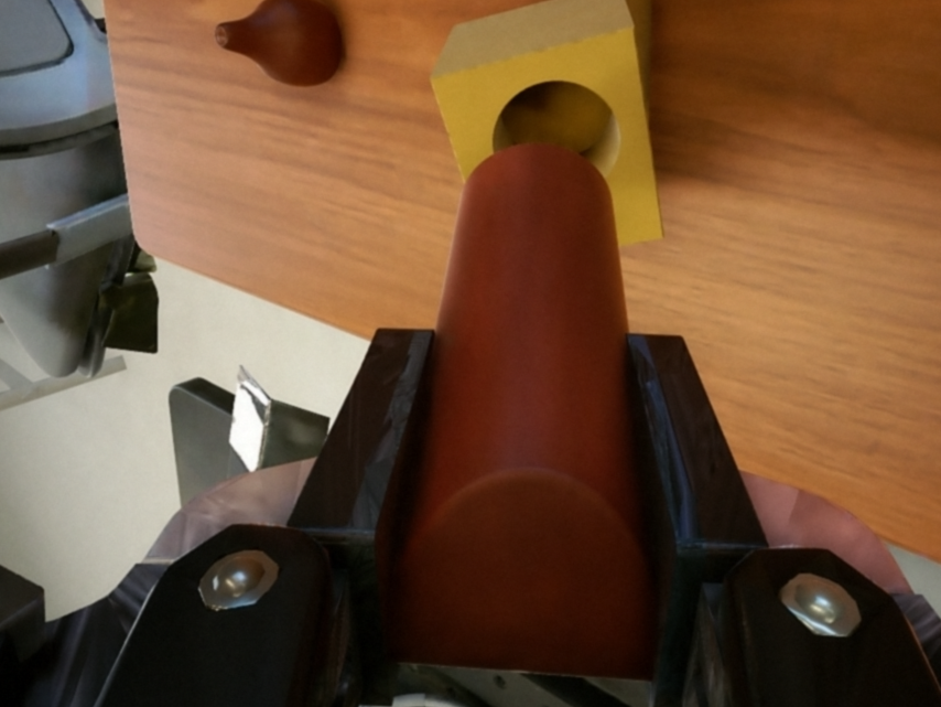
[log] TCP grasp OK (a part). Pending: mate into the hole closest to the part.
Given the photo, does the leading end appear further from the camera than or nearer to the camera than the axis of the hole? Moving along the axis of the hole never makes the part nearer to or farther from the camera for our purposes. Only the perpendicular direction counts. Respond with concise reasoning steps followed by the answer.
Leading end at [535, 211], hole at [555, 144]
Gap along the axis ≈ 34.0 mm
Pushed straight in, it lands at [539, 134]
Its miss has a component of 9.3 px nearer to the camera
Scale that way ≈ 4.35 px/mm
Offset = 9.3 / 4.35 = 2.1 mm
Final answer: Nearer
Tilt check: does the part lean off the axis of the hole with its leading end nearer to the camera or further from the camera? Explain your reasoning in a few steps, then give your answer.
If it were straight, the part would be seen about 29° from end-on
It's seen about 33° from end-on
Its rear end leans 33 - 29 = 4° further from the camera, so its leading end points nearer to the camera
Final answer: Nearer
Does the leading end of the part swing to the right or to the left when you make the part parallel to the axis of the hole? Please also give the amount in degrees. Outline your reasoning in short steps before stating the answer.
Leading end at [535, 211]
50 mm back along its center line: [528, 444]
If it were straight, that would be at [524, 424]
The difference has a component of 4.2 px to the right
At about 8.51 px/mm, that's 4.2 / 8.51 = 0.5 mm
Its rear end leans asin(0.5 / 50) = 1° that way, so its leading end points to the left
Final answer: Right, 1 deg
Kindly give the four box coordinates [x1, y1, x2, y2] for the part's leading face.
[459, 141, 612, 272]
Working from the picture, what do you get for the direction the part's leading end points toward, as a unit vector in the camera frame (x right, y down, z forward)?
[0.05, -0.66, 0.75]
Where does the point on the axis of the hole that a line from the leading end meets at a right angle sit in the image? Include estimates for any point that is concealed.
[555, 222]
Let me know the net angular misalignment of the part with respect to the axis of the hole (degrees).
4 deg
